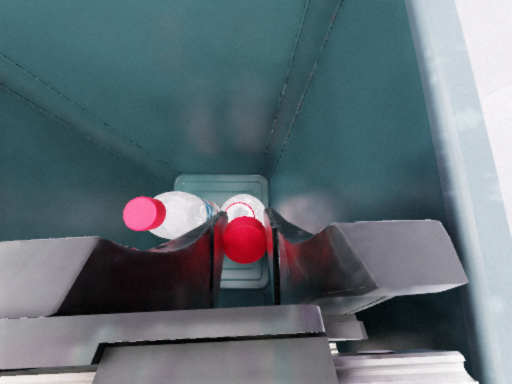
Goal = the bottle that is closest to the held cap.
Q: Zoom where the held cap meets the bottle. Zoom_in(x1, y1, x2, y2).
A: zoom_in(200, 190, 300, 290)
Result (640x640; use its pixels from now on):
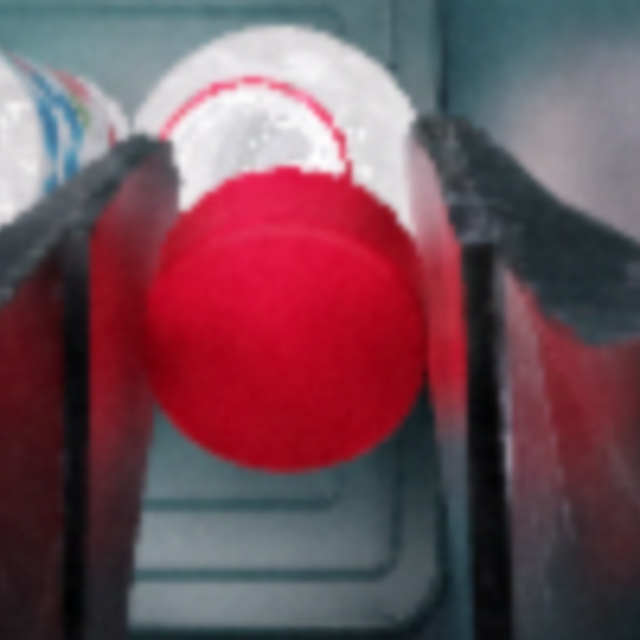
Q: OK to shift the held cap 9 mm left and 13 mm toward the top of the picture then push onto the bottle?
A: Not yet. Tilt the held cap's rear end 25.1 degrees toward the top of the picture, pivoting on its leading end. Then make that move, and guide it straight on.
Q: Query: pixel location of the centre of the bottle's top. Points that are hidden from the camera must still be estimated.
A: (242, 179)
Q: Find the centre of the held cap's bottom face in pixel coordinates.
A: (291, 289)
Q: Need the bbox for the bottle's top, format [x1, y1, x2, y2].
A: [155, 92, 328, 267]
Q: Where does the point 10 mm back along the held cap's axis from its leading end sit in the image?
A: (285, 337)
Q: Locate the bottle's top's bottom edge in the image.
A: (240, 268)
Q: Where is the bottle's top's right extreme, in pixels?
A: (329, 179)
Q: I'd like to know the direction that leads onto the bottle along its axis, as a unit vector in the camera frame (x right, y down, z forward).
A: [0.00, 0.15, 0.99]
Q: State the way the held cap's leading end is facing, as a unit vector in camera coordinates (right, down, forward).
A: [0.00, -0.28, 0.96]
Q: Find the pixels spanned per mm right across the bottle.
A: 7.0
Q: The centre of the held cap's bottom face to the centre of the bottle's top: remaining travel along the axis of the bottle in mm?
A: Can't tell exactly from nearly end-on: roughly 19 to 36 mm. A side view would help.
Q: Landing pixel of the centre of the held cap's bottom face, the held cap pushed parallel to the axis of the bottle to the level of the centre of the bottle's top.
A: (301, 271)
